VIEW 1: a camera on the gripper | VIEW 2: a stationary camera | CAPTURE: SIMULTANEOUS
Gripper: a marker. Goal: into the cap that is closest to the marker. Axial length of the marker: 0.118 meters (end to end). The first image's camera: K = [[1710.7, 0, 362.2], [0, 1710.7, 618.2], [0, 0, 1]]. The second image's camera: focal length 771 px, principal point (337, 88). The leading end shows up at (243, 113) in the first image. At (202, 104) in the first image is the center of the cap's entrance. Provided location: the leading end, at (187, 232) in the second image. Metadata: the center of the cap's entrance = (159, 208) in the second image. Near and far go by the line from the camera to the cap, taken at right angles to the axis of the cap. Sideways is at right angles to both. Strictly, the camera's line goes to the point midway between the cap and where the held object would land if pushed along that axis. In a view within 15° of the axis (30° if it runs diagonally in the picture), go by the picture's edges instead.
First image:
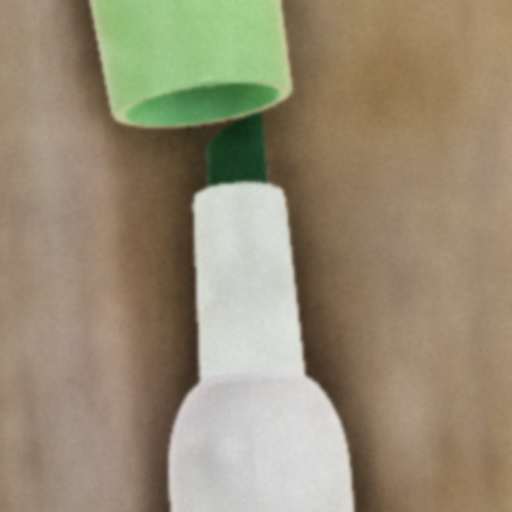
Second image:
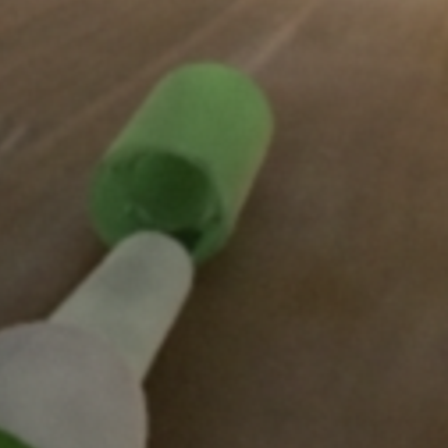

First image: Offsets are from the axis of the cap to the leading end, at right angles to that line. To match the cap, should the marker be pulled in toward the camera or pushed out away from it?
Pulled in

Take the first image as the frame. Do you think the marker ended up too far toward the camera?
No

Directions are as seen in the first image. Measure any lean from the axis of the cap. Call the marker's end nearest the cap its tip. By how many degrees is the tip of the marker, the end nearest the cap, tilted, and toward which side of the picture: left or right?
5° to the right

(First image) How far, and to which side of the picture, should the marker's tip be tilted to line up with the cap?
5° to the left
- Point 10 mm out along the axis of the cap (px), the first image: (222, 221)
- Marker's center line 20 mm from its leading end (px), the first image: (260, 343)
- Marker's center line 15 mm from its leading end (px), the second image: (129, 317)
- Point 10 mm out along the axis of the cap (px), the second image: (128, 261)
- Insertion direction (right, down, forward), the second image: [0.07, -0.34, 0.94]
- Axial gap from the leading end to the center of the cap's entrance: 0.9 mm
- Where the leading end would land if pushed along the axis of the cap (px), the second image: (189, 228)
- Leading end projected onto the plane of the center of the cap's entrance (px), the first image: (241, 103)

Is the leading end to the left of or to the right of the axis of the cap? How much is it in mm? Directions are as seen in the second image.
3.8 mm right

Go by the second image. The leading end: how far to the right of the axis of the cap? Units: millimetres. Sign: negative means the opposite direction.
3.8

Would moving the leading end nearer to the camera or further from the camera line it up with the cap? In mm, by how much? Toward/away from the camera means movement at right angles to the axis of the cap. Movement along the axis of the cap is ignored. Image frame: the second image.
0.4 mm nearer
